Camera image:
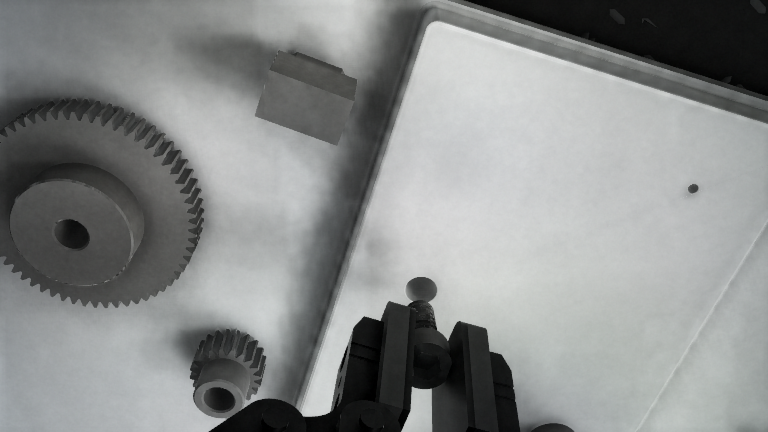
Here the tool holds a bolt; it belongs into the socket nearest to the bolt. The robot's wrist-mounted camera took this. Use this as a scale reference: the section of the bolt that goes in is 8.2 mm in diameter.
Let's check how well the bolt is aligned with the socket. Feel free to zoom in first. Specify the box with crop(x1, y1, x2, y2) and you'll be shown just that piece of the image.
crop(320, 200, 510, 390)
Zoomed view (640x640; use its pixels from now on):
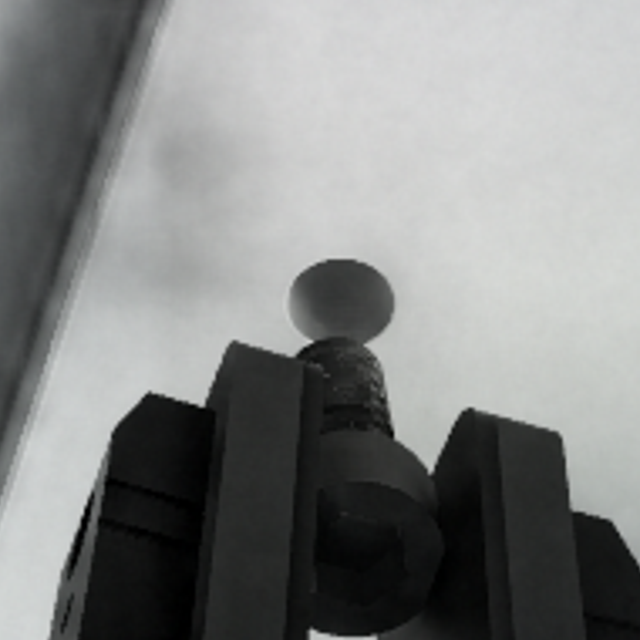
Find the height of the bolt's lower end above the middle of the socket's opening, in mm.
13.6
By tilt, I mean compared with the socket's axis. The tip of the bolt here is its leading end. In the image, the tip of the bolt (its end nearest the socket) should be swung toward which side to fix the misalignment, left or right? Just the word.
right
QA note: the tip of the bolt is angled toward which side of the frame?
Left
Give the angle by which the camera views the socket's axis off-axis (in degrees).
34
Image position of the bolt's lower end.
(333, 382)
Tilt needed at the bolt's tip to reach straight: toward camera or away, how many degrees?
Toward, 9°
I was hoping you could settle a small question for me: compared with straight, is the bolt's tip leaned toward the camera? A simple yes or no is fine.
No
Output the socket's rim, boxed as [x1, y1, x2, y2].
[287, 260, 392, 347]
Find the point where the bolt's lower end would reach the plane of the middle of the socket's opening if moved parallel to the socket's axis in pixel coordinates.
(330, 287)
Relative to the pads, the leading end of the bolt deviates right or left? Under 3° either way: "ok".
ok
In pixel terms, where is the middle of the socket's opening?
(340, 304)
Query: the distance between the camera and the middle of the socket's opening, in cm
22.4 cm
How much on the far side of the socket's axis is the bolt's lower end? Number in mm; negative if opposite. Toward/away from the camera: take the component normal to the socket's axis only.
-1.7
